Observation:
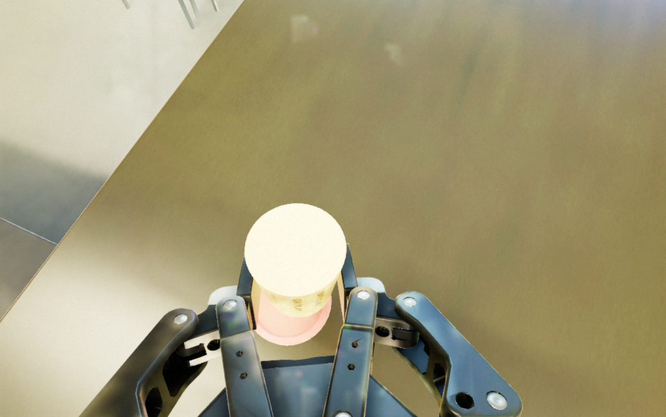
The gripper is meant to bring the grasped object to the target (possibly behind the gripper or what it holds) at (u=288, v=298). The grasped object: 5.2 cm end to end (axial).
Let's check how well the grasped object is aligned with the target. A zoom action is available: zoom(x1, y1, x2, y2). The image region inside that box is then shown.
zoom(220, 190, 390, 360)
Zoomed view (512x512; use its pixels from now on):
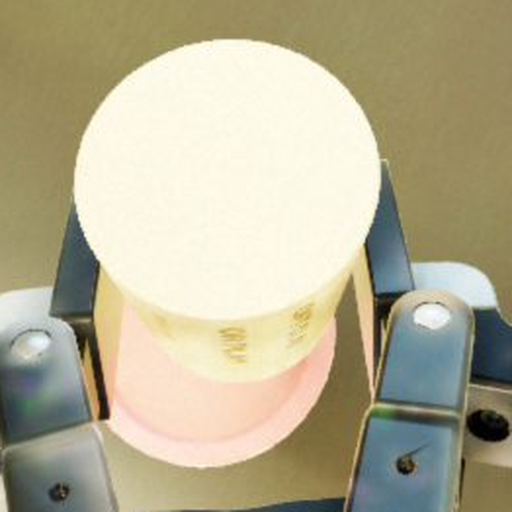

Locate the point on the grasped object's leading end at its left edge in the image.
(141,282)

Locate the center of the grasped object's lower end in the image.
(240,284)

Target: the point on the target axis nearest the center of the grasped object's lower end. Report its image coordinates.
(188,306)

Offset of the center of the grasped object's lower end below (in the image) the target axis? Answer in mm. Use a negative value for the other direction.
-4.1

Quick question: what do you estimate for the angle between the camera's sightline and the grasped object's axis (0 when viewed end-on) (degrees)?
19°

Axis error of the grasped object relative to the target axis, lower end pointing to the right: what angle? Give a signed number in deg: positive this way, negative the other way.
-4

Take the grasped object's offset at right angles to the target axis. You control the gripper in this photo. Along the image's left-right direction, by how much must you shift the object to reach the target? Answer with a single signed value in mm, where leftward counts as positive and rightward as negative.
+9.9 mm

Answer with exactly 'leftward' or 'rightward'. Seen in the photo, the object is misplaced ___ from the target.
rightward

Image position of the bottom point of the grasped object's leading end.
(236,383)

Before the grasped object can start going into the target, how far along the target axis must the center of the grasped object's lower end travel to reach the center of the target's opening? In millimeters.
Unclear from nearly end-on: probably 2 to 27 mm. A side view would settle it.

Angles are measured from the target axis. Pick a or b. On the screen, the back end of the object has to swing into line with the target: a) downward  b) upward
a

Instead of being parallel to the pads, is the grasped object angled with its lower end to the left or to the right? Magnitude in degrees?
0°

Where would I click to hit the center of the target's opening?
(204,327)

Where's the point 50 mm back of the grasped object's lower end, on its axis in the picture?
(229,175)
